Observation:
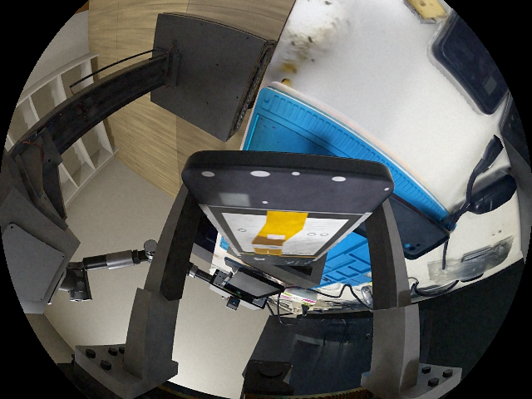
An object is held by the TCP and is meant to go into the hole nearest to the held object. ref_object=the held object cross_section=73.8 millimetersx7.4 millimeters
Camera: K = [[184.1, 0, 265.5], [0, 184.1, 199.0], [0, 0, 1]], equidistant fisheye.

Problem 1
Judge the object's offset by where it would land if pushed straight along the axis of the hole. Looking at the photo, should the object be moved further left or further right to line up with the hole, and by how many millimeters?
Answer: Further right, 19.3 mm
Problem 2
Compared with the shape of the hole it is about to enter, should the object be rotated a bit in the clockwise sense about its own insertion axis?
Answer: Yes
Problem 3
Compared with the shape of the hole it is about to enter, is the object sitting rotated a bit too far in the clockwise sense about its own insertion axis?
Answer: No
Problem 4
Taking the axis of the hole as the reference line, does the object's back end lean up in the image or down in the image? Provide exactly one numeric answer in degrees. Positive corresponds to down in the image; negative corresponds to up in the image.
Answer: 5
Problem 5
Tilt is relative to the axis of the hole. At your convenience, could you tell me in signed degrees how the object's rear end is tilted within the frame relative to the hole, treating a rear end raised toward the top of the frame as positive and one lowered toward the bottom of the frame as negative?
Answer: -5°
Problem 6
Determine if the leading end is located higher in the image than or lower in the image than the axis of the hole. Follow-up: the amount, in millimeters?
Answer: Lower, 9.0 mm
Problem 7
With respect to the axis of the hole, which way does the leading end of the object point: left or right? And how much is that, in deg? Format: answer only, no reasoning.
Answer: Right, 17°
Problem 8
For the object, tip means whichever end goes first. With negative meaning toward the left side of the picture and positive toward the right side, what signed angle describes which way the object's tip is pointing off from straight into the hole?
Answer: +17°
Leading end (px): (276, 261)
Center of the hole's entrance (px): (285, 259)
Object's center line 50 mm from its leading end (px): (278, 251)
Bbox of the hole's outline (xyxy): [254, 241, 313, 276]
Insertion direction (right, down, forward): [-0.28, 0.53, 0.80]
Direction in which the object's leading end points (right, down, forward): [0.02, 0.49, 0.87]
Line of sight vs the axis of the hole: 27°
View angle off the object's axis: 10°
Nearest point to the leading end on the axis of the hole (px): (291, 254)
